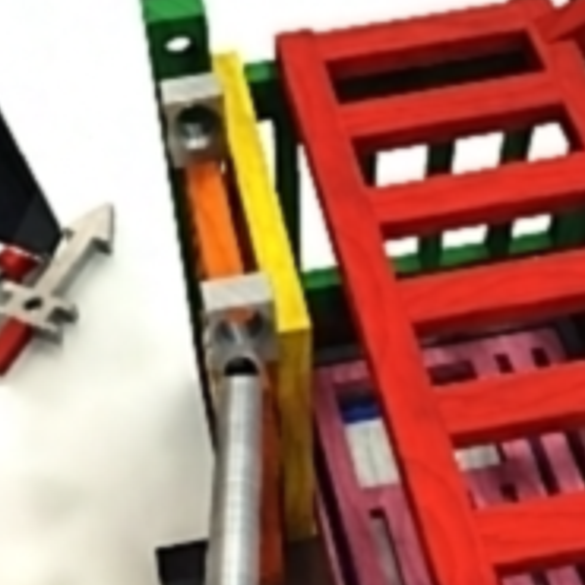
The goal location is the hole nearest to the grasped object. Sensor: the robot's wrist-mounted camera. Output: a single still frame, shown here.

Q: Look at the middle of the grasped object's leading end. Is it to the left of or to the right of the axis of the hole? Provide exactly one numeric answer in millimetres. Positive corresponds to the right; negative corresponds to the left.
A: -1.0
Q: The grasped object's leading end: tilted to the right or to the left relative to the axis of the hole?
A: right
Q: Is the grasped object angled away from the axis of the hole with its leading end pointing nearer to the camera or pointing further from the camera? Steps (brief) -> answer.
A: If it were straight, the grasped object would be seen about 47° from end-on
It's seen about 32° from end-on
Its rear end leans 47 - 32 = 15° nearer to the camera, so its leading end points further from the camera
=> further
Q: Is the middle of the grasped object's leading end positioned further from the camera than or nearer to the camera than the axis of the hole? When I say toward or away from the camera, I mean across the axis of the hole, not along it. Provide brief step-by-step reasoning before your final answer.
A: Leading end at x=242, y=354, hole at x=242, y=330
Gap along the axis ≈ 9.4 mm
Pushed straight in, it lands at x=234, y=318
Its miss has a component of 13.5 px nearer to the camera
Scale that way ≈ 3.65 px/mm
Offset = 13.5 / 3.65 = 3.7 mm
=> nearer
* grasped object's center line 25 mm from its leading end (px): x=239, y=433
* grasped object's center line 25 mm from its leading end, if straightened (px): x=265, y=457
